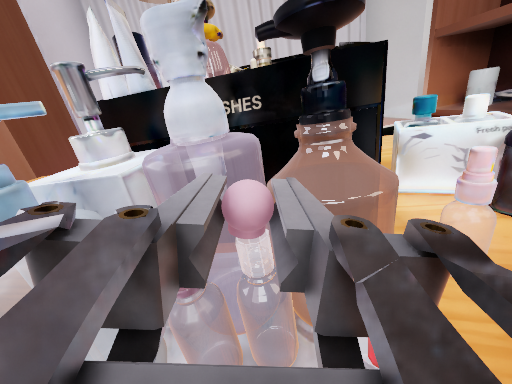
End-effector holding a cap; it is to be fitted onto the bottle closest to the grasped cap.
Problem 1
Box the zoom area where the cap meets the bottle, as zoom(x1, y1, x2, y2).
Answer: zoom(220, 170, 320, 270)
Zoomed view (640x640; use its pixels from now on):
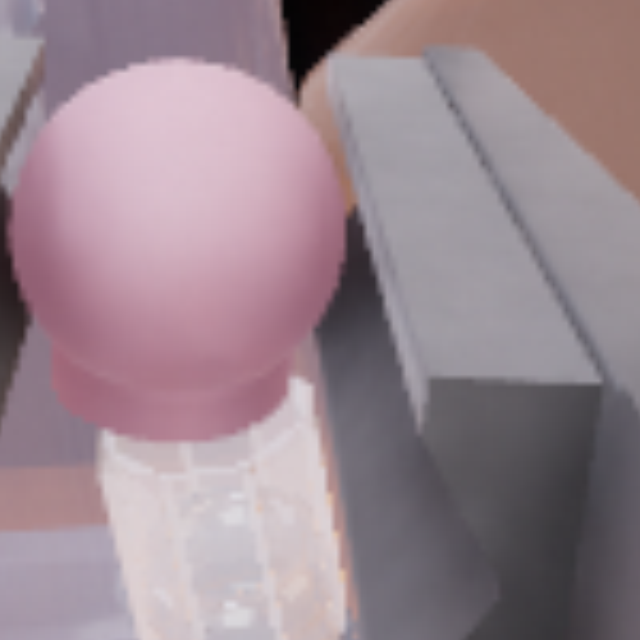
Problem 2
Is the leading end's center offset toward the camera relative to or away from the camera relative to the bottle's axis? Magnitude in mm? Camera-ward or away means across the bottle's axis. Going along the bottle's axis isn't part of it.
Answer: away, 0.3 mm
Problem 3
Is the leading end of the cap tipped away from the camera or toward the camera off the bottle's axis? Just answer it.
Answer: away
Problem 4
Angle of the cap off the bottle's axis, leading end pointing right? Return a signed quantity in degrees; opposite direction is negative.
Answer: -13
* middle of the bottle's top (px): (205, 413)
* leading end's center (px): (170, 372)
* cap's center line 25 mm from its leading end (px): (186, 81)
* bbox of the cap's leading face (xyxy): [49, 309, 291, 446]
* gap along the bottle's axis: 4.3 mm
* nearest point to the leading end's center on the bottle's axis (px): (196, 368)
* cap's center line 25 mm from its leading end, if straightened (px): (108, 82)
